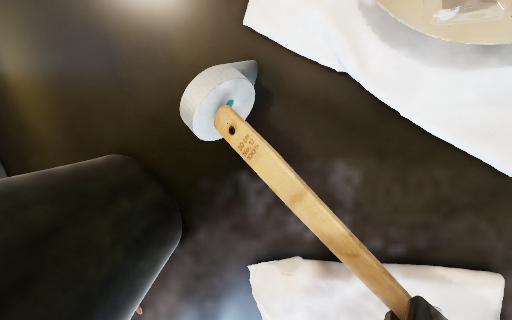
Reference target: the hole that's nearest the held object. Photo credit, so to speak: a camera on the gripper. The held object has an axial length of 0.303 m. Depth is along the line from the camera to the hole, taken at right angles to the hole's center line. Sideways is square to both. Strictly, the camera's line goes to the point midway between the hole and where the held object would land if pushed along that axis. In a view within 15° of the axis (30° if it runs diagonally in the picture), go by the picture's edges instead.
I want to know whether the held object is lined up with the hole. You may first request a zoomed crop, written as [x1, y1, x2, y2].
[160, 90, 290, 220]
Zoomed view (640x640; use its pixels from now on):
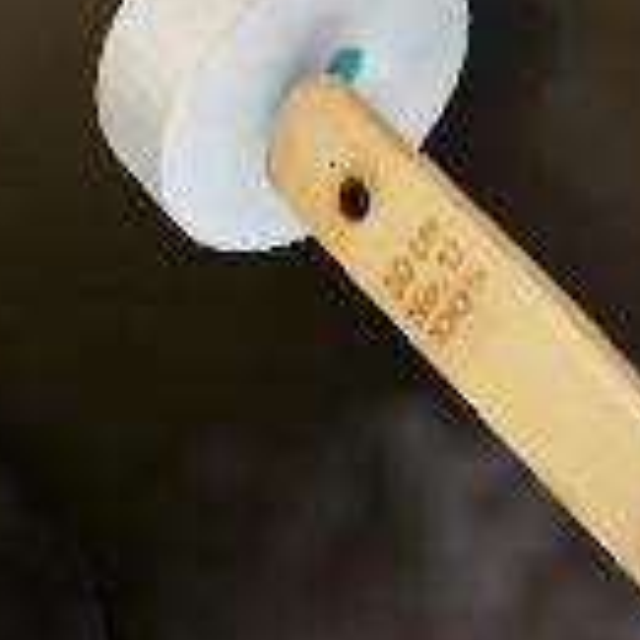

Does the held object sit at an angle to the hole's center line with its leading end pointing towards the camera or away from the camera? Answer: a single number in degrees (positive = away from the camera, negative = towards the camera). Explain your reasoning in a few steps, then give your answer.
If it were straight, the held object would be seen about 54° from end-on
It's seen about 56° from end-on
Its back end leans 56 - 54 = 2° away from the camera, so its leading end points towards the camera
=> -2

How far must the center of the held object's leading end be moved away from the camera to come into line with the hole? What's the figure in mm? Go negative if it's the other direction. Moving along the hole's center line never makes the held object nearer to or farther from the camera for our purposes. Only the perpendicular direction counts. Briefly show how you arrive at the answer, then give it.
Leading end at (290, 115), hole at (326, 107)
Gap along the axis ≈ 2.1 mm
Pushed straight in, it lands at (283, 108)
Its miss has a component of 29.9 px towards the camera
Scale that way ≈ 3.68 px/mm
Offset = 29.9 / 3.68 = 8.1 mm
=> 8.1

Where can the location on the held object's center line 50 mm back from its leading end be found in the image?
(493, 327)

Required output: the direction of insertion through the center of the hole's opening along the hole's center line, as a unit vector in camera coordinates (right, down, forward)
[-0.63, -0.66, 0.40]
